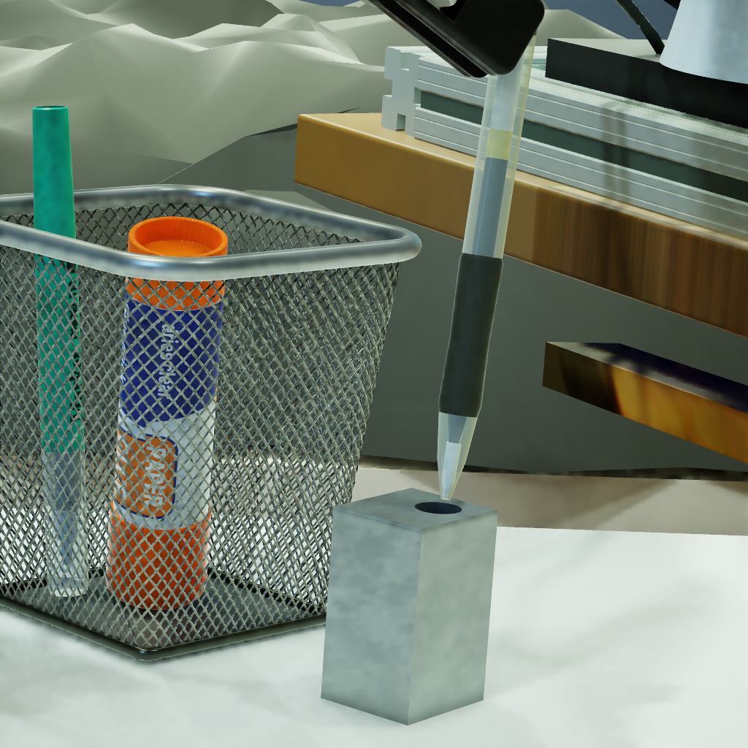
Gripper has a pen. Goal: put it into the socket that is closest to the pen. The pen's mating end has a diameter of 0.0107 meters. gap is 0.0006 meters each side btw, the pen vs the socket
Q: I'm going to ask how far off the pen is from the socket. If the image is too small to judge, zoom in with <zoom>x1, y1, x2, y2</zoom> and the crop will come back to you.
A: <zoom>330, 360, 530, 560</zoom>
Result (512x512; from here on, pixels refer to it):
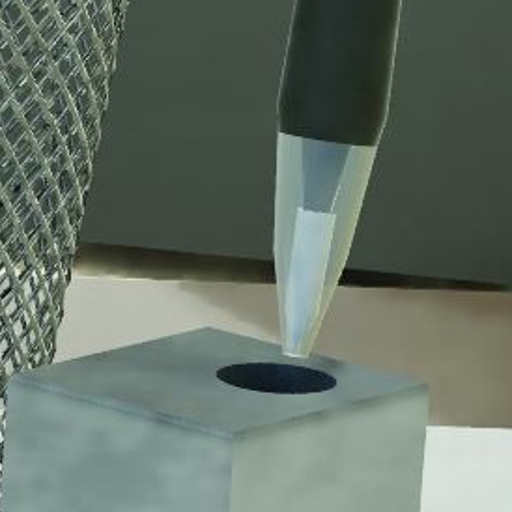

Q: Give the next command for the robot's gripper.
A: Swing the pen's top 4° left and 9° closer to the camera, pivoting on its lower end. Shift the pen 1.6 mm left and 1.8 mm closer to the camera. Then slide it straight in.
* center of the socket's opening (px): (276, 378)
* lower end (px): (294, 355)
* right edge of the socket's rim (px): (337, 382)
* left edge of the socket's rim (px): (215, 373)
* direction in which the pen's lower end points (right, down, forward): [-0.15, 0.99, 0.05]
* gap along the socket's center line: 2.0 mm
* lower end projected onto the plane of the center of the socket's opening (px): (293, 375)
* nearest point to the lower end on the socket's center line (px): (277, 358)
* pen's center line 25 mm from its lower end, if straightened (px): (313, 105)
